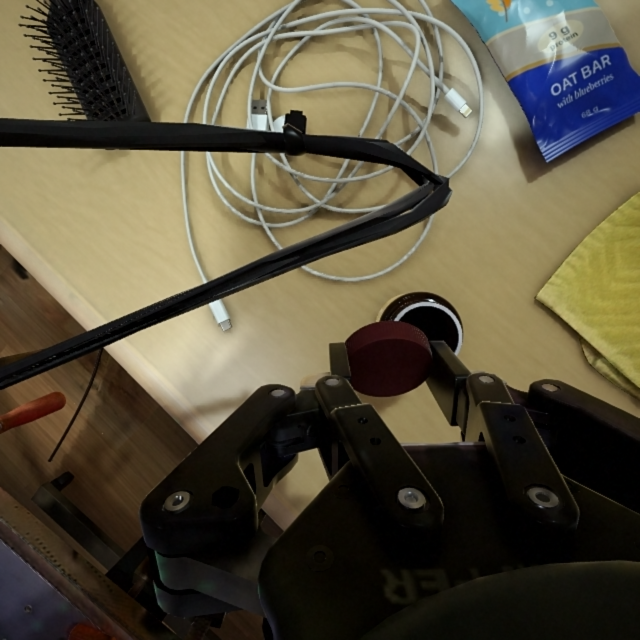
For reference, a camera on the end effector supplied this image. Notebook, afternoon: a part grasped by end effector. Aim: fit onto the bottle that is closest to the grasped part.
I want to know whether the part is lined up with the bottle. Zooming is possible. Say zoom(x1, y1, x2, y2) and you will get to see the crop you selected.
zoom(260, 210, 550, 500)
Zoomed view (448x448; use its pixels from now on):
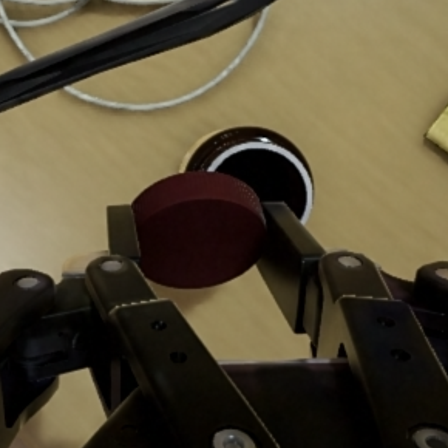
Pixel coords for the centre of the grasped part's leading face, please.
(192, 221)
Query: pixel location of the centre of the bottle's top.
(256, 197)
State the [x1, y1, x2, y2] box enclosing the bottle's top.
[200, 142, 313, 251]
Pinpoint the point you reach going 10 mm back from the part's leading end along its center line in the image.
(197, 246)
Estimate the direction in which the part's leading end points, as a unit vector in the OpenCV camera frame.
[-0.01, -0.66, 0.75]
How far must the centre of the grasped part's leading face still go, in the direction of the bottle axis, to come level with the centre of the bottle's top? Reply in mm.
Can't tell exactly when looking along the axis: roughly 0 to 18 mm. A side view would help.
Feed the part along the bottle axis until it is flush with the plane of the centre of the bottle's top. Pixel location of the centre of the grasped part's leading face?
(190, 215)
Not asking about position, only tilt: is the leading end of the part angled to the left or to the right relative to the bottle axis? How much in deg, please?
7° left
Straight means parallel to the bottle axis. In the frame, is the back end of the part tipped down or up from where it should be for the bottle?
down
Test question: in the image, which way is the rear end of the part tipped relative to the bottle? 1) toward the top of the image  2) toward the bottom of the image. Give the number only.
2
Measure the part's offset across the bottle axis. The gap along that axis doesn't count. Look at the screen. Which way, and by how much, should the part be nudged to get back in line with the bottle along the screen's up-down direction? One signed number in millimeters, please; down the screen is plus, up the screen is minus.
-6 mm
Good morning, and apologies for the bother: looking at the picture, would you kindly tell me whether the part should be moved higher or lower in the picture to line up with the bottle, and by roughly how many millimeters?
Higher, by 6 mm
